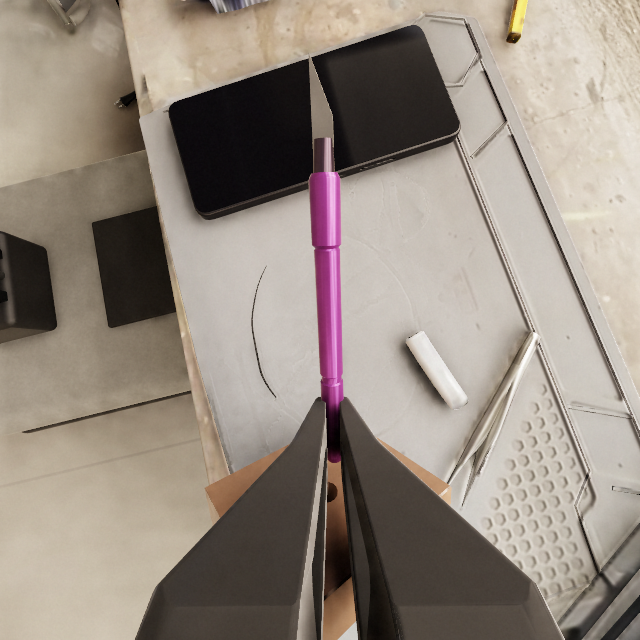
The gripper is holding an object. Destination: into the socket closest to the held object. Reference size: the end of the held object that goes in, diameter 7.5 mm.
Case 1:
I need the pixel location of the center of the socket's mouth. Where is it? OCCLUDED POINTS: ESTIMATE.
x=324, y=491

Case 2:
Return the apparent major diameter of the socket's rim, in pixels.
27 px

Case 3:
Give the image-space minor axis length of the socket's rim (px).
21 px

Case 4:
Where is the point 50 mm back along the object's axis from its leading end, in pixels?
x=329, y=328

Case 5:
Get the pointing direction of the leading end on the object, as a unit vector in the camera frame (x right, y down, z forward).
[0.04, 0.94, 0.33]

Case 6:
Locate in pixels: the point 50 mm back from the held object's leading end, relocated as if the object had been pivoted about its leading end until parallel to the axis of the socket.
x=326, y=326

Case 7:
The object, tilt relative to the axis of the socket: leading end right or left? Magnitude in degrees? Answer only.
left, 1°

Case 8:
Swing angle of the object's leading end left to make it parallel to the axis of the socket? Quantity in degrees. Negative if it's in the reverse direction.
-1

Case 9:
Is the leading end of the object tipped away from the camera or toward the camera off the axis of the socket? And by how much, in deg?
away, 2°

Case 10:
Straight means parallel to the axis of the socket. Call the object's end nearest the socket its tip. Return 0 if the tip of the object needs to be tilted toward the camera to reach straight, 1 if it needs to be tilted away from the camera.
0

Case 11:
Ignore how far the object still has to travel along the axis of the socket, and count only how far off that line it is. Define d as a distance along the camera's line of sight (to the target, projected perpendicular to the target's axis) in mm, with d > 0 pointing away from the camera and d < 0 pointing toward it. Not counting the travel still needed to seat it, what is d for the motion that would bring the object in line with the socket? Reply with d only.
-2

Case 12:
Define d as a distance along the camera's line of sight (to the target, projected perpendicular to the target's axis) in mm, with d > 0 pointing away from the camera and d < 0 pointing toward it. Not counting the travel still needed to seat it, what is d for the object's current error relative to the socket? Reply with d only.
2

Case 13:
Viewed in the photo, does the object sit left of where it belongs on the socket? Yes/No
No
